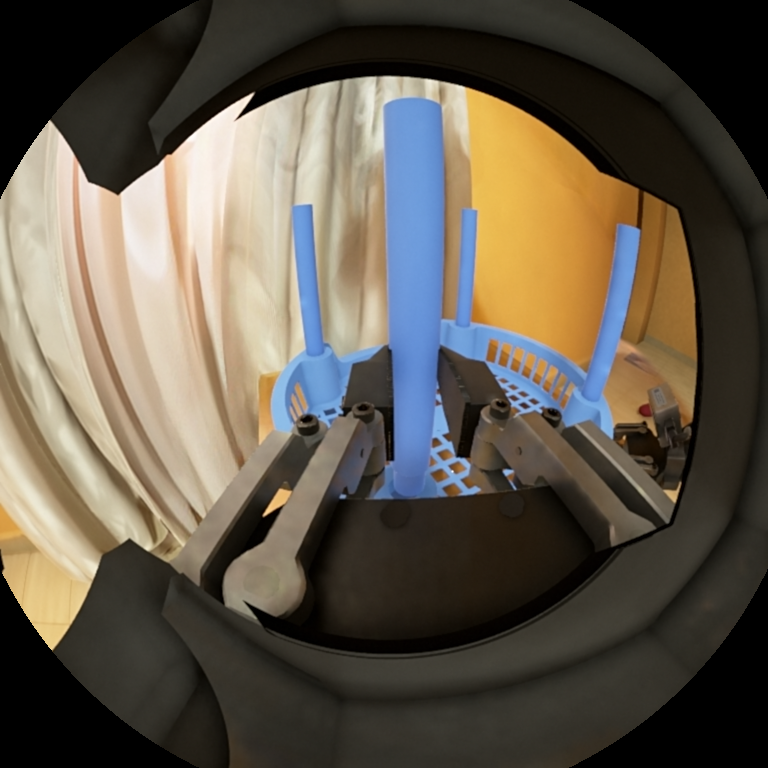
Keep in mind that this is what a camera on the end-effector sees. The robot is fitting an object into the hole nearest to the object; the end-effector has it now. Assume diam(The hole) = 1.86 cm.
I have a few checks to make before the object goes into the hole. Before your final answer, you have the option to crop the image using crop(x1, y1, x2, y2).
crop(320, 370, 460, 510)
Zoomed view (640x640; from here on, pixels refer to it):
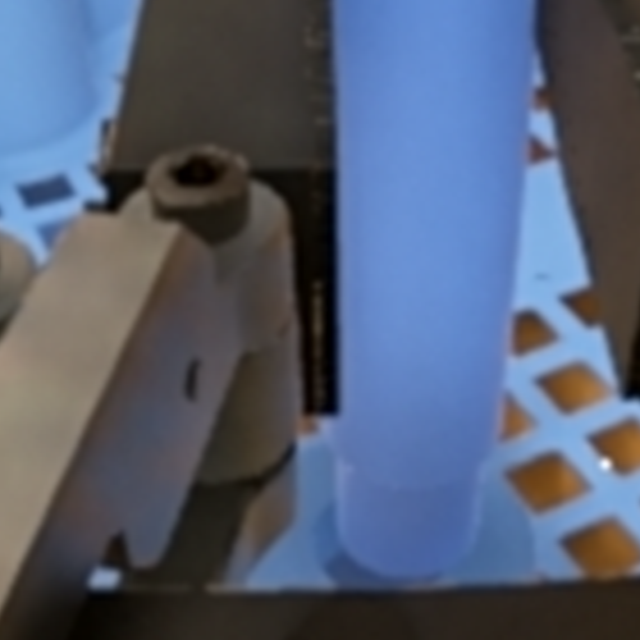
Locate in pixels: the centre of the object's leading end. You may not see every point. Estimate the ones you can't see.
x=407, y=528
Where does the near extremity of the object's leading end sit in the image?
x=404, y=583
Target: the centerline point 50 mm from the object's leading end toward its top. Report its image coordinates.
x=420, y=225
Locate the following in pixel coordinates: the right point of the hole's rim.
x=457, y=543
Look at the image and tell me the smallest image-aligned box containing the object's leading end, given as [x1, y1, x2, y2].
[337, 477, 476, 582]
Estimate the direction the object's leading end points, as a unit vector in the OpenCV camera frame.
[0.03, 0.86, 0.51]
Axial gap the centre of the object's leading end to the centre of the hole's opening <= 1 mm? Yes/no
Yes
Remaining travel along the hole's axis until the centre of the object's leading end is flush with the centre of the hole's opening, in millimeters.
0 mm
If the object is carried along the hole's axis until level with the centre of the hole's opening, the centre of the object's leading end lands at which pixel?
x=407, y=529
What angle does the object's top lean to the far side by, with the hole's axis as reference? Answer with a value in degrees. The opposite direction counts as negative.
0
